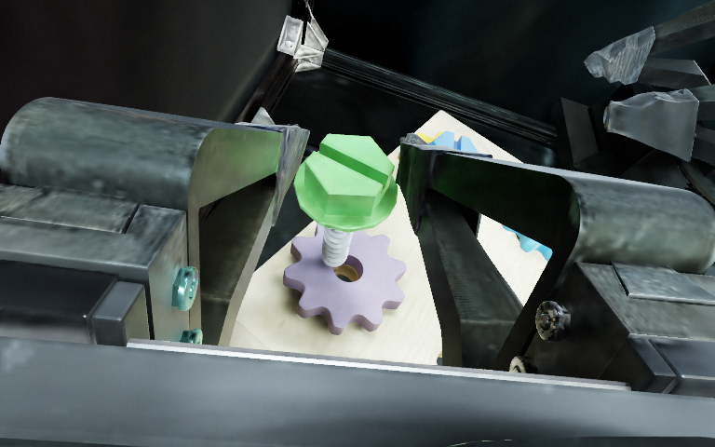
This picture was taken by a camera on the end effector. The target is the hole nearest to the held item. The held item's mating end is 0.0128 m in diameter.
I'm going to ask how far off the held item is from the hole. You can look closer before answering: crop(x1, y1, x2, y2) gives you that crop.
crop(260, 170, 390, 300)
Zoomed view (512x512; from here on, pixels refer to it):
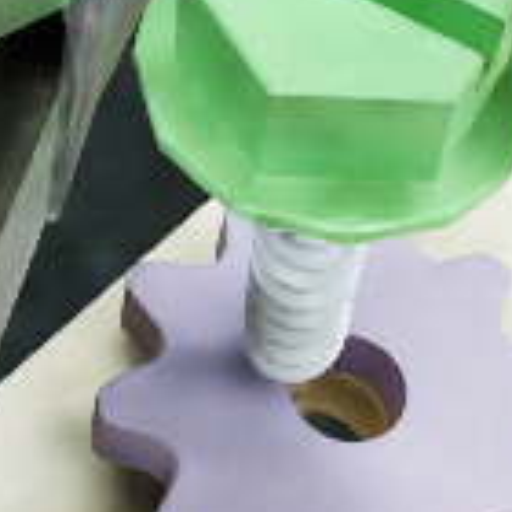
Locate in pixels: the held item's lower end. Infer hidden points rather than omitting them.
[292, 339]
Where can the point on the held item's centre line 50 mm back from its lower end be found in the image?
[343, 54]
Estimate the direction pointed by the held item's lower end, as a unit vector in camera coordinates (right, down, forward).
[-0.13, 0.53, 0.84]
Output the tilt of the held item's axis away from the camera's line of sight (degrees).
27.9 degrees
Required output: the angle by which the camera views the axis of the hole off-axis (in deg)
31.6 degrees
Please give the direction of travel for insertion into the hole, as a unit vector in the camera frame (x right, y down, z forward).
[-0.23, 0.57, 0.79]
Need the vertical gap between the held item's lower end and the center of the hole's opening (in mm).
2.9 mm
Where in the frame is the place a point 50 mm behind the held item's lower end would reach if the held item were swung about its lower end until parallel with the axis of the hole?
[402, 34]
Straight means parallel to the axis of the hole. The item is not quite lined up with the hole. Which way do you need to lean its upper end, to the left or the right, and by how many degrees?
To the right, 4.3°
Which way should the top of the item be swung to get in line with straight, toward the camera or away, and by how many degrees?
Away from the camera, 5.0°
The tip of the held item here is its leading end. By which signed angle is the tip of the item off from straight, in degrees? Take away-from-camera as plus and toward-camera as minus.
+5.0°
